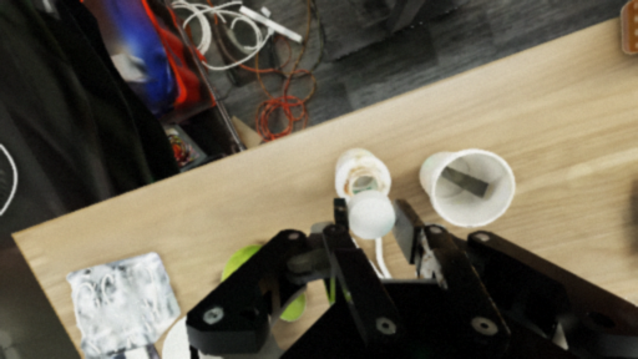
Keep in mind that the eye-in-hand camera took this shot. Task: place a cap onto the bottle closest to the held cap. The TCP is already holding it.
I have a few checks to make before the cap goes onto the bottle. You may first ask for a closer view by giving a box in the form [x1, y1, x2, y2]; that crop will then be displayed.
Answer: [290, 130, 420, 260]
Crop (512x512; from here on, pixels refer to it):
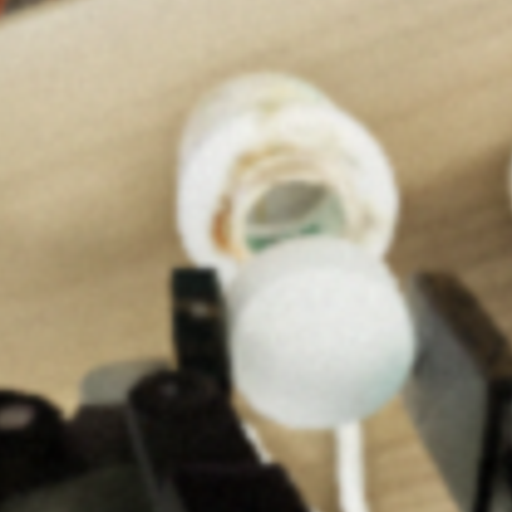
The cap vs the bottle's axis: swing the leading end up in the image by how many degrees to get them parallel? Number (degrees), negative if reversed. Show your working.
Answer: Leading end at [310, 315]
10 mm back along its center line: [320, 349]
If it were straight, that would be at [317, 337]
The difference has a component of 12.5 px down in the image
At about 6.66 px/mm, that's 12.5 / 6.66 = 1.9 mm
Its tail end leans asin(1.9 / 10) = 11° that way, so its leading end points up in the image
Final answer: -11
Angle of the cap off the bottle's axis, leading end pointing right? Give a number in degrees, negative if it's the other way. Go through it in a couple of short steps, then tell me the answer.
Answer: Leading end at [310, 315]
10 mm back along its center line: [320, 349]
If it were straight, that would be at [317, 337]
The difference has a component of 3.4 px right
At about 7.12 px/mm, that's 3.4 / 7.12 = 0.5 mm
Its tail end leans asin(0.5 / 10) = 3° that way, so its leading end points left
Final answer: -3
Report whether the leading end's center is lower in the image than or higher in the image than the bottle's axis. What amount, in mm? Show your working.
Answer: Leading end at [310, 315], bottle at [297, 233]
Gap along the axis ≈ 29.4 mm
Pushed straight on, it lands at [293, 265]
Its miss has a component of 32.3 px down in the image
Scale that way ≈ 5.47 px/mm
Offset = 32.3 / 5.47 = 5.9 mm
Final answer: lower, 5.9 mm
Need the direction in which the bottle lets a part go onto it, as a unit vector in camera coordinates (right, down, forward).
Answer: [0.07, -0.20, 0.98]
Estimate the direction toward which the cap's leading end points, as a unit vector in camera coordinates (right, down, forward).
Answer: [0.02, -0.38, 0.93]
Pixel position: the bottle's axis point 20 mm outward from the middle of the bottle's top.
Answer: [309, 262]
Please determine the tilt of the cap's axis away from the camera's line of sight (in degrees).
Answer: 30°
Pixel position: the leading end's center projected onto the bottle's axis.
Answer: [315, 278]
